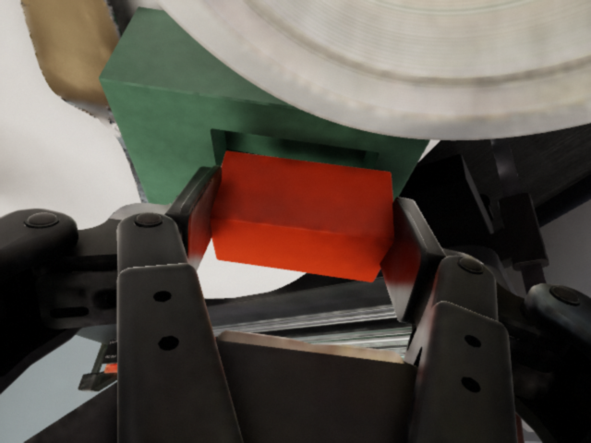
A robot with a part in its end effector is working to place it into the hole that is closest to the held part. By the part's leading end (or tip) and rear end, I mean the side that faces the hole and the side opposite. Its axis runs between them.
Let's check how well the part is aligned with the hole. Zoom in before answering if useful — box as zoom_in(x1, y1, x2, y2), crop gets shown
zoom_in(150, 20, 480, 350)
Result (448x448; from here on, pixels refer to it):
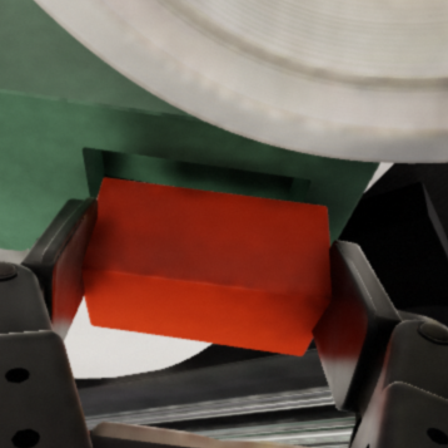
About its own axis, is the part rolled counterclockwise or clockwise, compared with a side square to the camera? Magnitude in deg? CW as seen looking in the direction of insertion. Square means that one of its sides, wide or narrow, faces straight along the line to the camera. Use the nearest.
clockwise, 1°
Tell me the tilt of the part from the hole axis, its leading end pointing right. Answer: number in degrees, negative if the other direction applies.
0
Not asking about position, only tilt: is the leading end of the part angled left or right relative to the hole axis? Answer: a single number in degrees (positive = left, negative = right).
0
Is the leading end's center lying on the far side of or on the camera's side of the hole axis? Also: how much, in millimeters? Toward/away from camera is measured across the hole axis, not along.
camera's side, 2.7 mm
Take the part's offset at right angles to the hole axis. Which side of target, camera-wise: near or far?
Near.
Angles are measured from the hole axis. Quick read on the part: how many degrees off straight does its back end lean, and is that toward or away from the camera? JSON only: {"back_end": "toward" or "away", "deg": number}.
{"back_end": "toward", "deg": 4}
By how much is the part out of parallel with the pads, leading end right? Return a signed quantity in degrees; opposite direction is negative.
1
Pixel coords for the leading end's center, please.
x=210, y=226
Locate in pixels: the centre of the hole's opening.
x=192, y=202
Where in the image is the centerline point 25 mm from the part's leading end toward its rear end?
x=201, y=302
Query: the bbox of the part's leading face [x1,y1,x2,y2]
[105, 174, 323, 267]
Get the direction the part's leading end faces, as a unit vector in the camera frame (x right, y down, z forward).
[0.10, -0.81, 0.58]
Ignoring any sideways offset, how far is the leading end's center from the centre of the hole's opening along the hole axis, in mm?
9.5 mm
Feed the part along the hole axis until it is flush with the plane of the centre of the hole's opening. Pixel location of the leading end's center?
x=213, y=199
